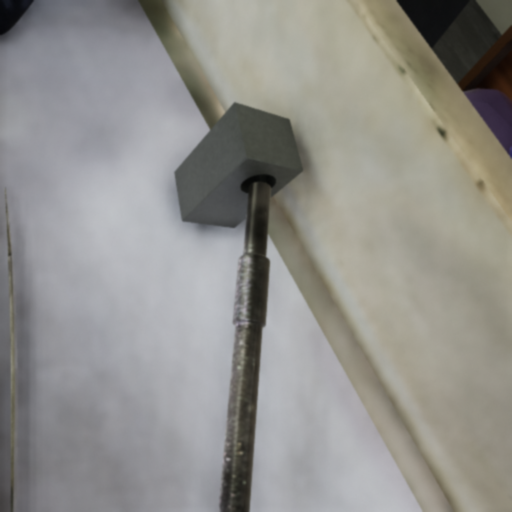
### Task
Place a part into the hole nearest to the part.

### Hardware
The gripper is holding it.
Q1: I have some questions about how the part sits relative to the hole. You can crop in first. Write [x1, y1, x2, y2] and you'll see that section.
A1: [170, 130, 310, 270]
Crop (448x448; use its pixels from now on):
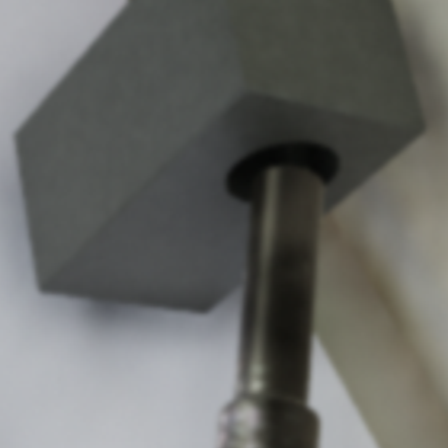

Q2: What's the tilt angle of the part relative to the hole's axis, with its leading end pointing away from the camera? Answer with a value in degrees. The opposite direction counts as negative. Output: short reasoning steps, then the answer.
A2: If it were straight, the part would be seen about 61° from end-on
It's seen about 59° from end-on
Its back end leans 61 - 59 = 2° towards the camera, so its leading end points away from the camera
=> 2

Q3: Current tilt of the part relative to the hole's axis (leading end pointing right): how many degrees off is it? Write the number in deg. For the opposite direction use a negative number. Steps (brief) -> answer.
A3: Leading end at (288, 183)
30 mm back along its center line: (269, 417)
If it were straight, that would be at (341, 414)
The difference has a component of 70.6 px left
At about 8.99 px/mm, that's 70.6 / 8.99 = 7.9 mm
Its back end leans asin(7.9 / 30) = 15° that way, so its leading end points right
=> 15

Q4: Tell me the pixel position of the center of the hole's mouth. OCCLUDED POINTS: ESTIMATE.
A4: (282, 174)

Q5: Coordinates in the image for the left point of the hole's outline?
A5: (225, 187)

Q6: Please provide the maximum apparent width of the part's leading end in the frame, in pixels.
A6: 71 px

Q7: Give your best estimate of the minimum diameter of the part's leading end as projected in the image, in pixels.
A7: 36 px

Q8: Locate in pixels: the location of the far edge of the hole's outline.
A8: (288, 201)

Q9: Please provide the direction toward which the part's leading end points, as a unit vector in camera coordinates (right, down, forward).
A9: [0.07, -0.92, 0.39]

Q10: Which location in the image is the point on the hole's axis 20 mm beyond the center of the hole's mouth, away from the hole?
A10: (316, 321)

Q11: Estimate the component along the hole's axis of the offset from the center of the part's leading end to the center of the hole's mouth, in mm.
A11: 3.0 mm

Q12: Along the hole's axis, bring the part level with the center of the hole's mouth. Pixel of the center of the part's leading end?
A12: (283, 162)
